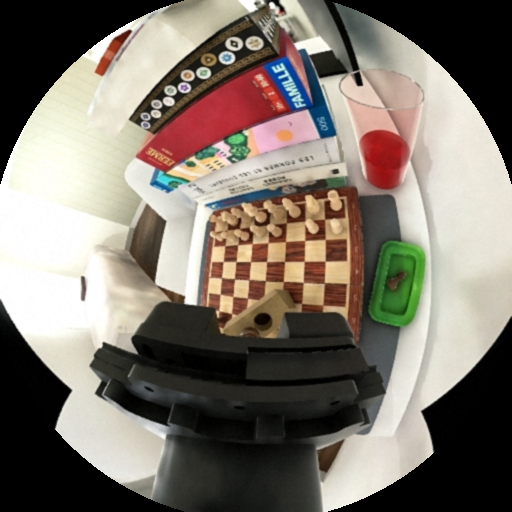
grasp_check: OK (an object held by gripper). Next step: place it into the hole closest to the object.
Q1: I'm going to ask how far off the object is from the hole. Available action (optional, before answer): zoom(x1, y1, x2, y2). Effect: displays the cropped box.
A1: zoom(200, 270, 300, 370)
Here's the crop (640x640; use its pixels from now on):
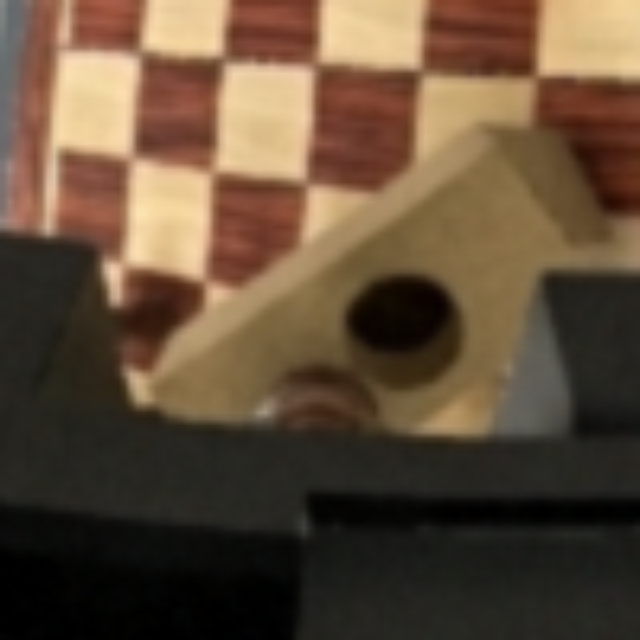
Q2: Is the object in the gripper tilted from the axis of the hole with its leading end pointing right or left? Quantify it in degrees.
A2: Hard to tell from this view: probably between 28° left and 22° right. I'd look again from closer, or from another side.
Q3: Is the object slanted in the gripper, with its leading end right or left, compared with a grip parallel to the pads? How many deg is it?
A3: Can't tell exactly from this view: somewhere between 31° left and 18° right. A closer look or another angle would help.
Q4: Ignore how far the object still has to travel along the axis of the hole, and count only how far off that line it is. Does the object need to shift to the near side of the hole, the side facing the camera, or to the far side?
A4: near
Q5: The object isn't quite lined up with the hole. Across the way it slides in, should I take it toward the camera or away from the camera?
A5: toward
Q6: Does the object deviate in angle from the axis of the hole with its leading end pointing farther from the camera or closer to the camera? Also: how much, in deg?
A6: Unclear from this view: somewhere between 25° closer and 26° farther. A closer look or another angle would help.
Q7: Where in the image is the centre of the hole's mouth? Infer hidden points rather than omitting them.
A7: (403, 333)
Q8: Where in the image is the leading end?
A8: (319, 418)
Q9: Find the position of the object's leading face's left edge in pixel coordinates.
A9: (259, 422)
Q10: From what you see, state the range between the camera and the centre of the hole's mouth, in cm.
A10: 19.4 cm
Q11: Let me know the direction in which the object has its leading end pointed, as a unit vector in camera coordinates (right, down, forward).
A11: [-0.01, 0.11, 0.99]
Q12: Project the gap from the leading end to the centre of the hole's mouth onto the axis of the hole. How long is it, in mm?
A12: Can't tell exactly at this size: roughly 3 to 24 mm. A closer look would settle it.
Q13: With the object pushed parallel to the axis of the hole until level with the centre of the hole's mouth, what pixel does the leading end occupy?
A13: (319, 394)
